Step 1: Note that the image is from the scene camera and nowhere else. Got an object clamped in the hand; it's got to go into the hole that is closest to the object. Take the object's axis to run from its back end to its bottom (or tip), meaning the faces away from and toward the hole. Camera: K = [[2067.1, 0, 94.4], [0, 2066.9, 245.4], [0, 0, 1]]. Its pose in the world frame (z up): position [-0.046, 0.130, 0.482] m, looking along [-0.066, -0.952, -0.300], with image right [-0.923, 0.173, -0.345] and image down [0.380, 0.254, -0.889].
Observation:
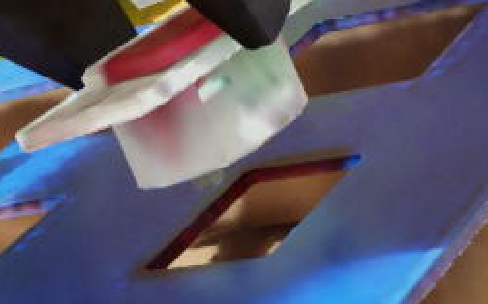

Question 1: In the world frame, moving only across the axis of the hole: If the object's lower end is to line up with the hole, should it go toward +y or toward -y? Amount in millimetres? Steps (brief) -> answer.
Move to the right ≈ 0.8 mm, along [-0.99, 0.15, 0.00]
Move further from the camera ≈ -6.1 mm, along [-0.15, -0.99, 0.00]
y: 0.8 × 0.15 + -6.1 × -0.99 = 6.2 mm
Answer: +y, 6.2 mm
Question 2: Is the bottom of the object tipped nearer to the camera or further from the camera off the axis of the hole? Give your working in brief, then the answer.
If it were straight, the object would be seen about 73° from end-on
It's seen about 80° from end-on
Its back end leans 80 - 73 = 7° further from the camera, so its bottom points nearer to the camera
Answer: nearer
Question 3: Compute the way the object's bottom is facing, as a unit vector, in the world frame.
[-0.05, 0.12, -0.99]
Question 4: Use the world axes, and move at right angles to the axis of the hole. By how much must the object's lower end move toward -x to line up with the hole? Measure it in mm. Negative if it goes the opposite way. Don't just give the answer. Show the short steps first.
Move to the right ≈ 0.8 mm, along [-0.99, 0.15, 0.00]
Move further from the camera ≈ -6.1 mm, along [-0.15, -0.99, 0.00]
x: 0.8 × -0.99 + -6.1 × -0.15 = 0.1 mm
Answer: -0.1
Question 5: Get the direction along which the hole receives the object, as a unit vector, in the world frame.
[0.00, 0.00, -1.00]
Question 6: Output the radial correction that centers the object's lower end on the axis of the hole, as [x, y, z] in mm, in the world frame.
[0.1, 6.1, 0.0]
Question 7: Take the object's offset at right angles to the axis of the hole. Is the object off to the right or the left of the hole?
It's off to the left.
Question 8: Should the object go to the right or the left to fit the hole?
It should go to the right.
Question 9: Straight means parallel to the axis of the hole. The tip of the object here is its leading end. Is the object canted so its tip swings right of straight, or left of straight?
Right
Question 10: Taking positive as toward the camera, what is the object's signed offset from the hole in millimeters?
-6.1 mm
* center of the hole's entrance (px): [257, 211]
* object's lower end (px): [234, 165]
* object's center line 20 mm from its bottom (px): [177, 36]
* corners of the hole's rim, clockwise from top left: [142, 272], [248, 172], [367, 153], [267, 256]
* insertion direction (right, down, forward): [0.35, 0.89, 0.30]
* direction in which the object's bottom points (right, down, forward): [0.41, 0.89, 0.19]
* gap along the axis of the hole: 5.6 mm
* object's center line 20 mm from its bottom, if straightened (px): [187, 35]
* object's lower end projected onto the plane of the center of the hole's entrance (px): [247, 201]
